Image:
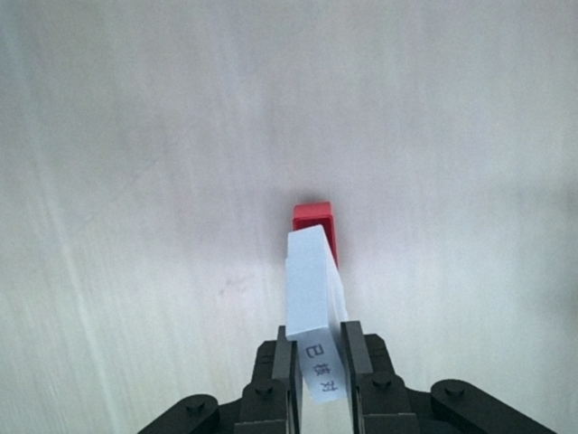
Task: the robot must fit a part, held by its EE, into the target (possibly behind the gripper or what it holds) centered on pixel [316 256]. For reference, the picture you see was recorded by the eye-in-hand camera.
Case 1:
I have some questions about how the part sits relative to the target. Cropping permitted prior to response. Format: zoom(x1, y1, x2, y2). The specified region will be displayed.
zoom(180, 110, 450, 380)
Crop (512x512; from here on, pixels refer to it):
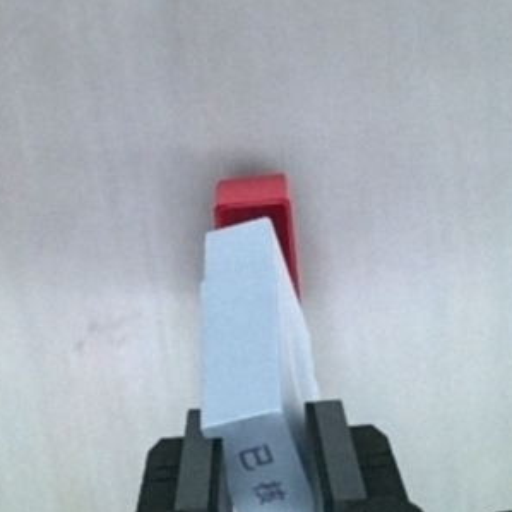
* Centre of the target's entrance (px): (259, 277)
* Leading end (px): (258, 286)
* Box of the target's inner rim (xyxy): [217, 202, 300, 349]
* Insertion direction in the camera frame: [0.04, -0.29, 0.96]
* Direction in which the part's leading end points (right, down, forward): [0.02, -0.50, 0.87]
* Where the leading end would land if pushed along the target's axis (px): (258, 278)
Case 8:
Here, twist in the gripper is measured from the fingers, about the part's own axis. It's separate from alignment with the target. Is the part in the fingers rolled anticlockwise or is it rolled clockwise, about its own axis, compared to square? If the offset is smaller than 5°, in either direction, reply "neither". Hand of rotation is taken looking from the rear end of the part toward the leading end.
Anticlockwise
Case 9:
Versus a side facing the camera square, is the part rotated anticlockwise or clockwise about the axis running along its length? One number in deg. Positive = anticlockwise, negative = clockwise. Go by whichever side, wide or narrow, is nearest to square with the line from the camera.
14
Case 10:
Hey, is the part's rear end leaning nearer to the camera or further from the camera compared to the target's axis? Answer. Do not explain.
Further
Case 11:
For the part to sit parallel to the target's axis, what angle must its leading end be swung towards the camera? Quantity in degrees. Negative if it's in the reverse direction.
-13
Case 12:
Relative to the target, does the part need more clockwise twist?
Yes.
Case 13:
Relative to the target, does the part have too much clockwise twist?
No.
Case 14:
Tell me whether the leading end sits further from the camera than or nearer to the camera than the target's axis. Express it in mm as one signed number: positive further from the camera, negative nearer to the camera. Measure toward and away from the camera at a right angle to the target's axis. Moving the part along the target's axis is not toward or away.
0.2
